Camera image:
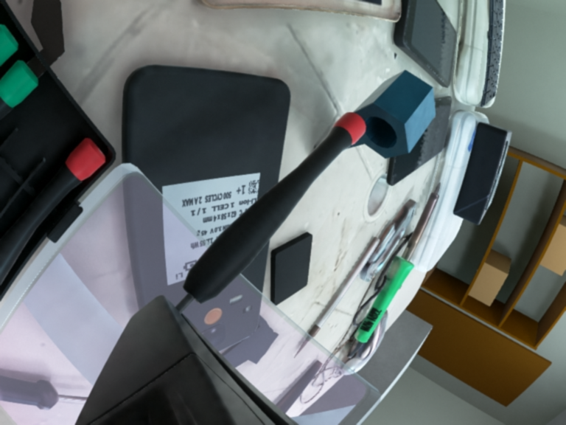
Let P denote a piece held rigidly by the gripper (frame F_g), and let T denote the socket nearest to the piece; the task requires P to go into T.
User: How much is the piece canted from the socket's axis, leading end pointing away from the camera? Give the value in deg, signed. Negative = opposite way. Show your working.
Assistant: If it were straight, the piece would be seen about 51° from end-on
It's seen about 39° from end-on
Its rear end leans 51 - 39 = 12° nearer to the camera, so its leading end points further from the camera
So: +12
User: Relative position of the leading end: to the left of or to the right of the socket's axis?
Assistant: left
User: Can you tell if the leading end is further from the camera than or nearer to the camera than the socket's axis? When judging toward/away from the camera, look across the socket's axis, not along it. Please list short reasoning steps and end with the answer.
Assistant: Leading end at (354, 123), socket at (379, 132)
Gap along the axis ≈ 9.4 mm
Pushed straight in, it lands at (366, 110)
Its miss has a component of 7.6 px nearer to the camera
Scale that way ≈ 1.61 px/mm
Offset = 7.6 / 1.61 = 4.7 mm
So: nearer
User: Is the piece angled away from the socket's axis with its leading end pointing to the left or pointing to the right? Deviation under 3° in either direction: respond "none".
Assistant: none
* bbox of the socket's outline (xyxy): [363, 116, 397, 148]
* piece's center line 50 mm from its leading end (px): (272, 209)
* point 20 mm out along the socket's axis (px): (353, 163)
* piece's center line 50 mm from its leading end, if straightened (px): (264, 217)
